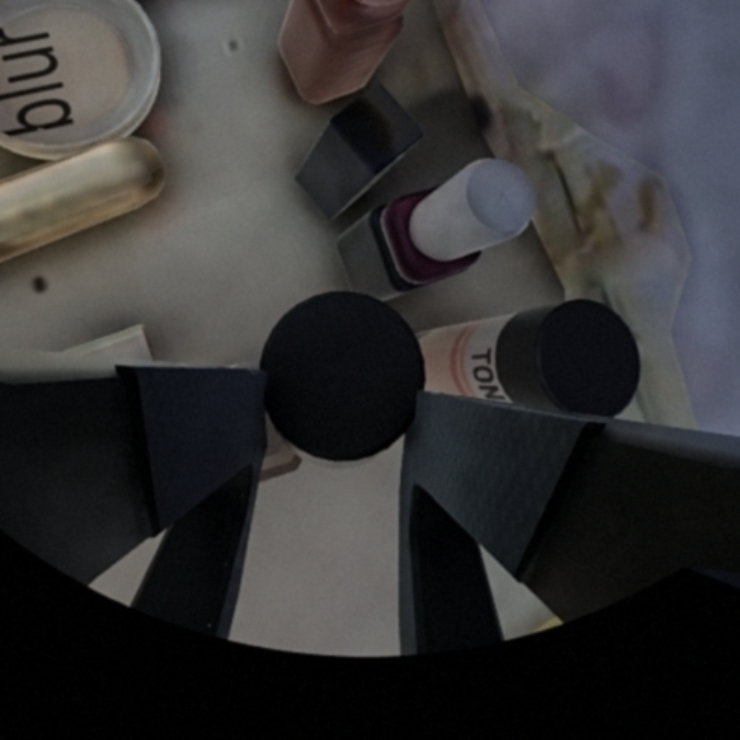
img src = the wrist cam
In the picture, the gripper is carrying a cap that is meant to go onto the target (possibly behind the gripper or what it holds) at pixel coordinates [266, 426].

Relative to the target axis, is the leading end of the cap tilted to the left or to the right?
right
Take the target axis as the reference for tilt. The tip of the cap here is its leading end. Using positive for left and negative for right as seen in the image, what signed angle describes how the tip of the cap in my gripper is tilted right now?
-12°
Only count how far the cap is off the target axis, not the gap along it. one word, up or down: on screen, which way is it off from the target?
up
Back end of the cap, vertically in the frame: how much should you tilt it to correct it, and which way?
9°, down
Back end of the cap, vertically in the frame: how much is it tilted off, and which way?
9°, up
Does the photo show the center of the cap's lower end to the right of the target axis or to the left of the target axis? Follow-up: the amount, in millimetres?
8.5 mm right
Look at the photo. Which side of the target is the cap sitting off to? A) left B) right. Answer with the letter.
B
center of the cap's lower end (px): [338, 391]
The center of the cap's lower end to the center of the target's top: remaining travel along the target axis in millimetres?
Hard to tell when looking along the axis: probably 7 to 19 mm. A look from the side would settle it.
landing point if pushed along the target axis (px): [323, 391]
